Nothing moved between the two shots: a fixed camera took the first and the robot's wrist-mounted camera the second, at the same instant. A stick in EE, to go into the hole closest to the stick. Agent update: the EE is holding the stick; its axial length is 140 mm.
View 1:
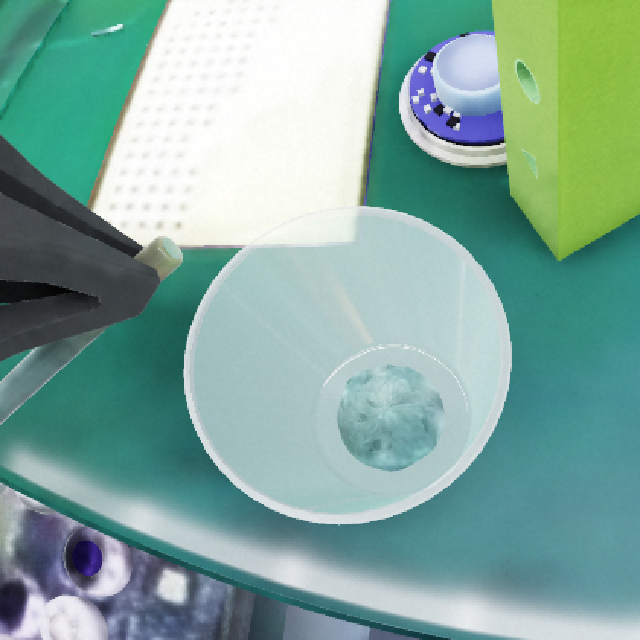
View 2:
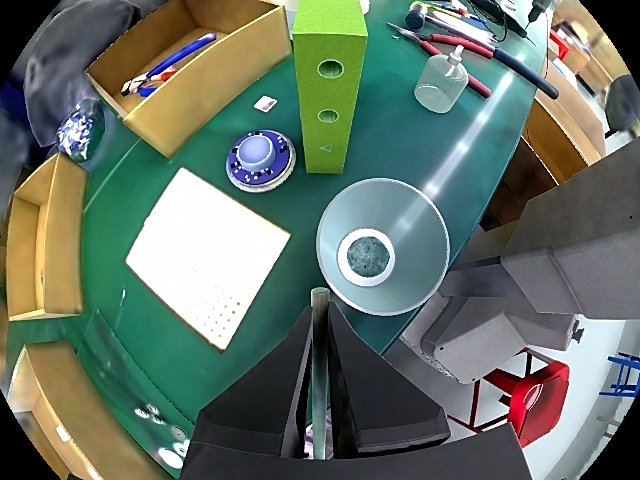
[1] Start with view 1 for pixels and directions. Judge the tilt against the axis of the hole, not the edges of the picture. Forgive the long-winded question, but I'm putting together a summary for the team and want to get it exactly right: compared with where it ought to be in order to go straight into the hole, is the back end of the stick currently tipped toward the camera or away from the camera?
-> Away

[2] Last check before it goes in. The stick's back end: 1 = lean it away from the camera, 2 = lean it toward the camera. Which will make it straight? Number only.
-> 2

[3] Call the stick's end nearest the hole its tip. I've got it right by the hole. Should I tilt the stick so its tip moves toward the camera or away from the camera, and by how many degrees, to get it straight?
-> Tip away from the camera, 15°

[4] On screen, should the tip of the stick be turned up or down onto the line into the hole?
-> down

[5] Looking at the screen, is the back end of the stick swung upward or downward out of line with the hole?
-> downward

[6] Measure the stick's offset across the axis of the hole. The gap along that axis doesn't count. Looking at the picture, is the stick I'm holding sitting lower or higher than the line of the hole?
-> higher

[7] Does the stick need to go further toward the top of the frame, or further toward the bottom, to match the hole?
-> Further toward the bottom

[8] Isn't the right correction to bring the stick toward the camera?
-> Yes

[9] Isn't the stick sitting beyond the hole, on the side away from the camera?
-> Yes

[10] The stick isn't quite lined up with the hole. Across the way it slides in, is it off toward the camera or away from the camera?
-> away
